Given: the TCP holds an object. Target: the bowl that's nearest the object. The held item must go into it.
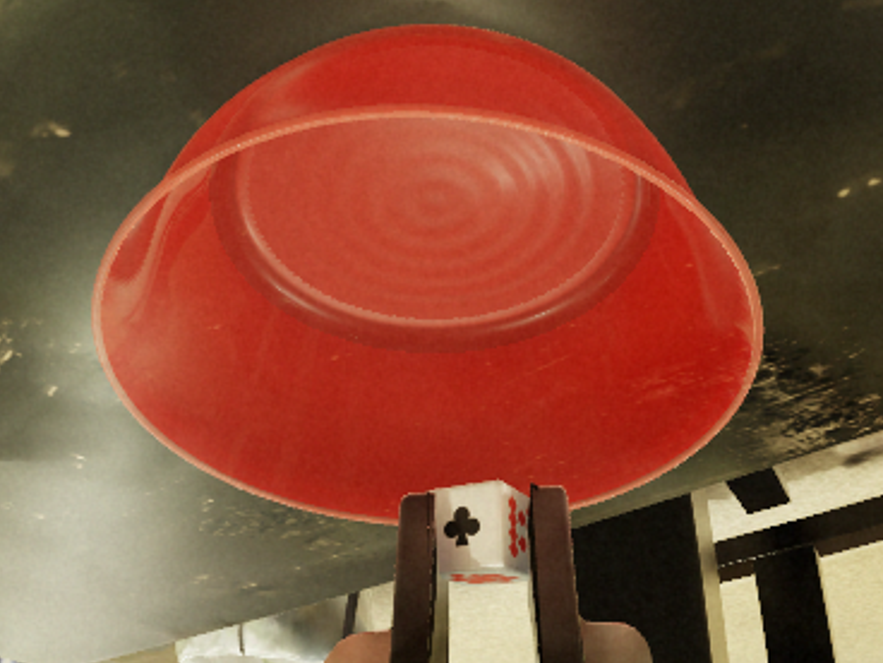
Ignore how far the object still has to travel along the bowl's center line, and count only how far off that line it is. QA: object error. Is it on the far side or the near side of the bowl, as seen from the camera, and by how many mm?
Far side, 15 mm

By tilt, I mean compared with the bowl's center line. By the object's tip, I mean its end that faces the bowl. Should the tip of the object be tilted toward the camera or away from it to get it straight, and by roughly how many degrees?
Away from the camera, 10°

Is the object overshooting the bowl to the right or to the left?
right

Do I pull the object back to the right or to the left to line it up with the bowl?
left
